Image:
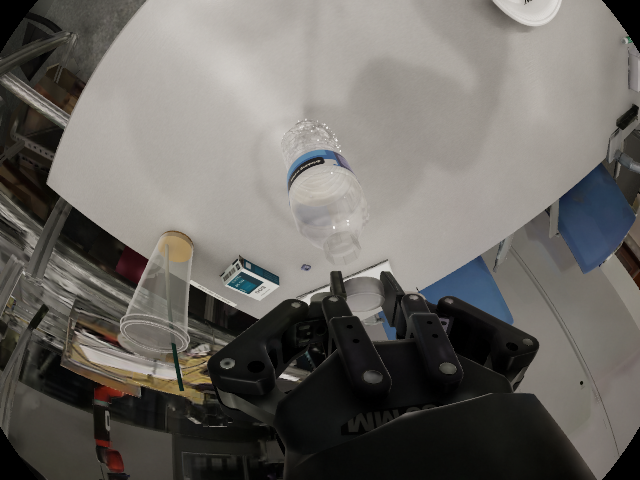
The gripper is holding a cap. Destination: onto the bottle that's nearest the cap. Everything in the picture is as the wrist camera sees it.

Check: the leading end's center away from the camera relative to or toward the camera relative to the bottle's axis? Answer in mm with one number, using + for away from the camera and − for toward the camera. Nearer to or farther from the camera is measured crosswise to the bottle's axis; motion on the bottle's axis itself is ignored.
+15

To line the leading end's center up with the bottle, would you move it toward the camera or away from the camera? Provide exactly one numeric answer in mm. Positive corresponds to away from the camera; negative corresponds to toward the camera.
-15

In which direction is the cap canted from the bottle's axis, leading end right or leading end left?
right

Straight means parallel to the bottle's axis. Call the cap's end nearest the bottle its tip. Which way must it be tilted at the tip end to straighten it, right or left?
left

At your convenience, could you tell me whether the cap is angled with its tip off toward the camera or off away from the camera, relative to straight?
Toward
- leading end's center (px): (360, 287)
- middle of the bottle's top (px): (343, 254)
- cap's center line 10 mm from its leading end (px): (362, 300)
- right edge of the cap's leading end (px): (383, 283)
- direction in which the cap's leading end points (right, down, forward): [0.00, -0.77, 0.64]
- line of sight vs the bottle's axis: 49°
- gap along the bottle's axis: 19 mm
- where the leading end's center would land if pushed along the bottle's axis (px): (353, 265)
